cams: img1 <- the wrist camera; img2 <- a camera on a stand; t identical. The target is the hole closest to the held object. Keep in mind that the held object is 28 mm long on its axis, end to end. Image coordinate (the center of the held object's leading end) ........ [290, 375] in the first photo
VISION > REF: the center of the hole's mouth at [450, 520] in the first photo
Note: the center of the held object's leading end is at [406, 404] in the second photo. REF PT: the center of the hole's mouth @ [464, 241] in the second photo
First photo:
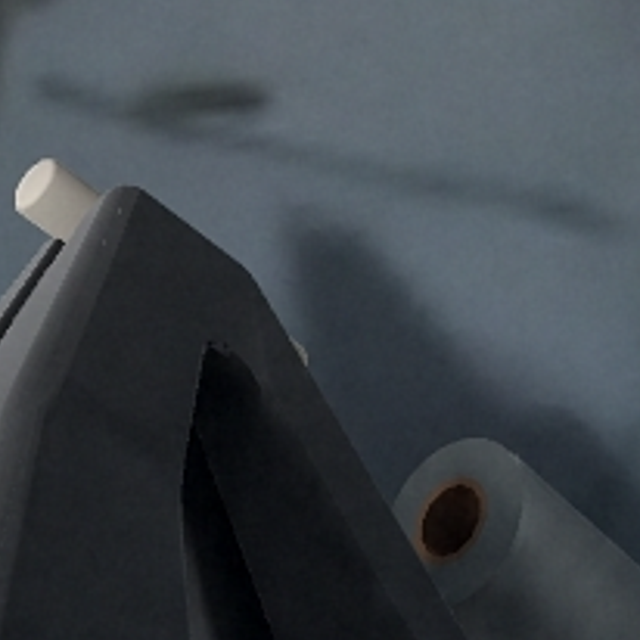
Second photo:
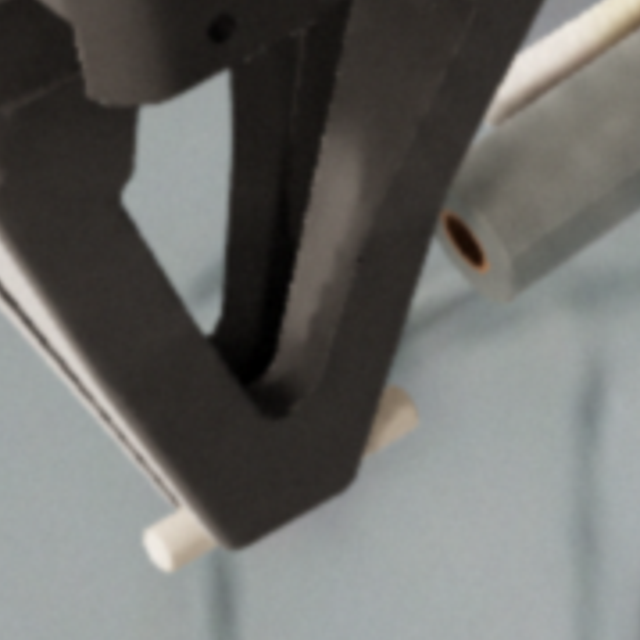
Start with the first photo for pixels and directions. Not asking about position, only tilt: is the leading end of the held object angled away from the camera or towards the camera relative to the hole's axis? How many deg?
away, 5 degrees

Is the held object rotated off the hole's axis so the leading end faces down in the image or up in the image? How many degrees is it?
up, 3 degrees

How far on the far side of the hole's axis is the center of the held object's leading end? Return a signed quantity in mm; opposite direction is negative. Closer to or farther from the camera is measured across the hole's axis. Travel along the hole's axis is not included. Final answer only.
9.5
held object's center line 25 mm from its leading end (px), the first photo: [62, 204]
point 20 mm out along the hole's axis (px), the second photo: [292, 361]
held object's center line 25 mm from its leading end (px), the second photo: [183, 536]
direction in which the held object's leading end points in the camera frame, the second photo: [0.80, -0.47, 0.37]
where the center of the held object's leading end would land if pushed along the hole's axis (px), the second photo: [514, 328]
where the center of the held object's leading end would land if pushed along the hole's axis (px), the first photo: [393, 463]

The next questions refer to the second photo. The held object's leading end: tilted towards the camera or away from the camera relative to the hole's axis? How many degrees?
away, 4 degrees

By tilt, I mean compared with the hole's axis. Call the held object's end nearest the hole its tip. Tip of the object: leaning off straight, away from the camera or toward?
Away
